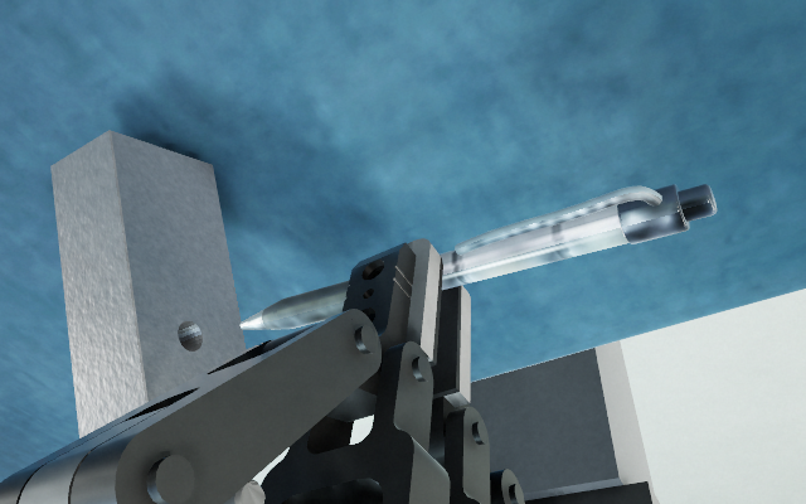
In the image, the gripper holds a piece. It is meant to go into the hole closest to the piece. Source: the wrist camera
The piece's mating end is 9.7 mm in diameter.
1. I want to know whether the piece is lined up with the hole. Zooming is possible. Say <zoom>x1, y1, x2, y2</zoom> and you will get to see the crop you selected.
<zoom>140, 260, 330, 450</zoom>
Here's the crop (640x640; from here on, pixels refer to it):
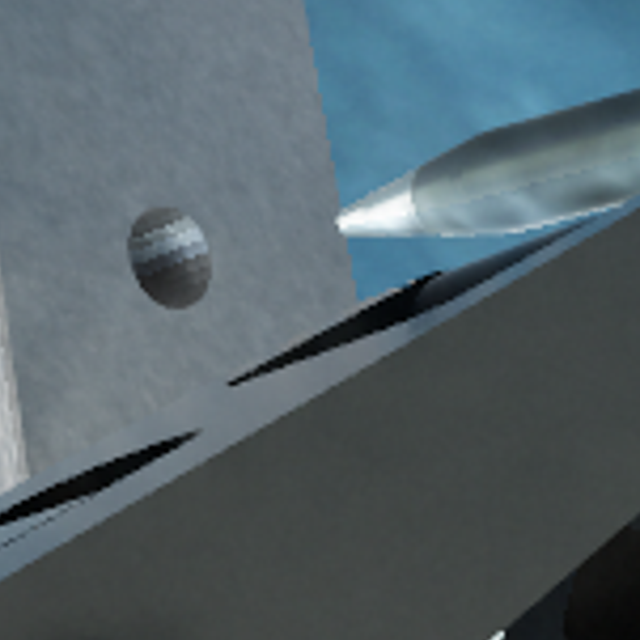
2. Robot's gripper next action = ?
Swing the piece's tail end 3.8 degrees toward the top of the picture and 7.7 degrees away from the viewer, pivoting on its leading end. Shift the piece 0.003 m toward the top of the picture and 0.002 m toward the viewer. Then guide it straight in.
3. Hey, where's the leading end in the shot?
[348, 222]
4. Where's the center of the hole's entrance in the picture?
[170, 257]
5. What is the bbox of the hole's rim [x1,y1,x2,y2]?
[128, 206, 211, 309]
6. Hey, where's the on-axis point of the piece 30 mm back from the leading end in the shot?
[577, 160]
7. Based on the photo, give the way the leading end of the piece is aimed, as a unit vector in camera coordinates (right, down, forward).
[-0.82, 0.25, 0.52]
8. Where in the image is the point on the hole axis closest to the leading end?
[324, 198]
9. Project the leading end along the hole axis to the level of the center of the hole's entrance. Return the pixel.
[195, 280]
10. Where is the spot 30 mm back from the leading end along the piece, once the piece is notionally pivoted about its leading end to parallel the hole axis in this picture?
[595, 129]
